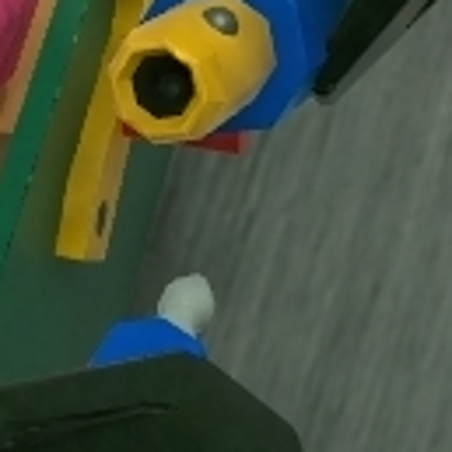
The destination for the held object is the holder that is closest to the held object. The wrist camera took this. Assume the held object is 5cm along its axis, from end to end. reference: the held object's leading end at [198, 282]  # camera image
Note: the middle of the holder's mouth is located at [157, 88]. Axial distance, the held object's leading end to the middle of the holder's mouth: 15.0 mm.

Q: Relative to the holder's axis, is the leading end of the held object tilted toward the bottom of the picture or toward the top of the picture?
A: Up

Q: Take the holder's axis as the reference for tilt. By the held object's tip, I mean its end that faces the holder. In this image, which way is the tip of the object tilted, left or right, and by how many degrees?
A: Left, 7 degrees

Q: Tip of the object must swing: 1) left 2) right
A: 2

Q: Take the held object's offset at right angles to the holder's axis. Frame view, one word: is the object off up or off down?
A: down
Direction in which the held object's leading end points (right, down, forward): [0.20, -0.29, 0.94]
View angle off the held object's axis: 27°
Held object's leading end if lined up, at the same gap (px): [96, 133]
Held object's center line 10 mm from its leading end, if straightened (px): [157, 324]
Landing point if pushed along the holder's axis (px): [251, 227]
